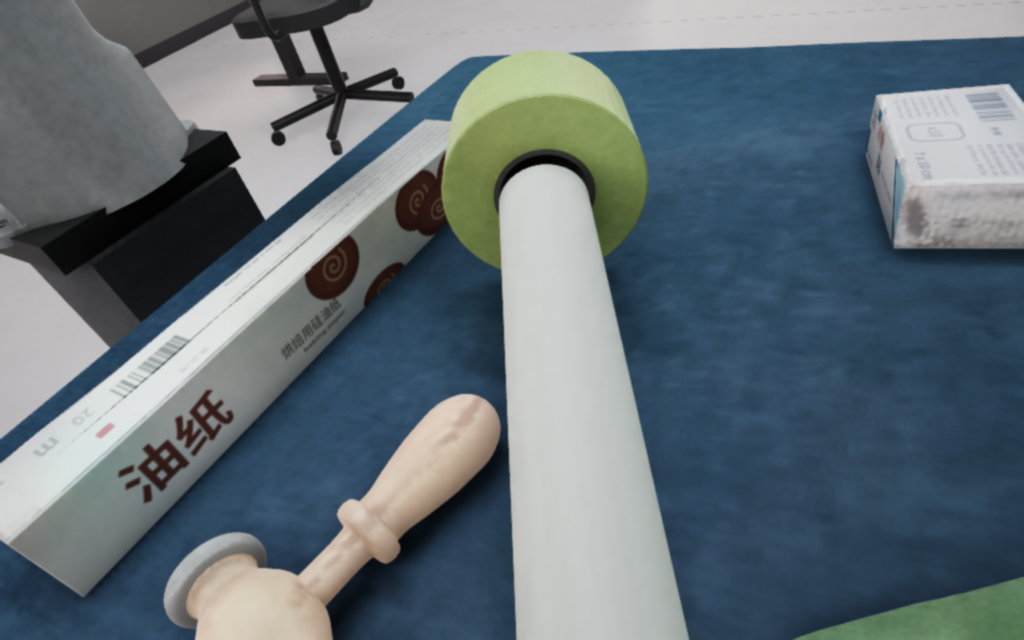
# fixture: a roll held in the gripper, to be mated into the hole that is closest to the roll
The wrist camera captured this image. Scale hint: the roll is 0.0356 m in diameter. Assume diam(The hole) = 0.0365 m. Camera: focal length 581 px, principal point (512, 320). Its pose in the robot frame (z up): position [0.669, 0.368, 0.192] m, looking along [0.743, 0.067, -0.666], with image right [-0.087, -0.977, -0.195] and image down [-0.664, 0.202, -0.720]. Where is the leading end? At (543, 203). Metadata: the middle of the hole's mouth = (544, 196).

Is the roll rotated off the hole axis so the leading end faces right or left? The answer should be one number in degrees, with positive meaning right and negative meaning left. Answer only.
-1
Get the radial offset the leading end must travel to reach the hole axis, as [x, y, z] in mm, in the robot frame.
[0.0, -0.5, -0.5]
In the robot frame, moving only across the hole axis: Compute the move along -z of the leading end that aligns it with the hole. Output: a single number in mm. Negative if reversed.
0
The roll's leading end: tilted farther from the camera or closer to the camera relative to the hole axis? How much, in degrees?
Closer, 4 degrees
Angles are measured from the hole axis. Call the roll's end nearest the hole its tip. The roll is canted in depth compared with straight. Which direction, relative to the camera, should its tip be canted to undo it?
Away from the camera
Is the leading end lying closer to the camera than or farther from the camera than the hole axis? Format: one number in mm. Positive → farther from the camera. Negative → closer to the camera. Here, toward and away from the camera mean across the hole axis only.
0
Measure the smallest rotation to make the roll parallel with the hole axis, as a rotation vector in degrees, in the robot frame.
[0, 4, -1]
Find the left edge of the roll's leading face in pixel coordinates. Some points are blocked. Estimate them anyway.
(499, 209)
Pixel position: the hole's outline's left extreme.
(499, 201)
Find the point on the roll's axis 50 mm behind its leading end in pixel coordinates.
(555, 290)
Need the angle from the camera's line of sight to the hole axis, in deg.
31 degrees
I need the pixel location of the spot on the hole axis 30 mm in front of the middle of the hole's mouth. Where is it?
(548, 239)
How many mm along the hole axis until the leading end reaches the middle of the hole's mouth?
6 mm
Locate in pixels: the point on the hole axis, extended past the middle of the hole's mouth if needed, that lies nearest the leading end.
(545, 204)
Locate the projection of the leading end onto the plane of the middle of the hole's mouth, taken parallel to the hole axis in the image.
(543, 195)
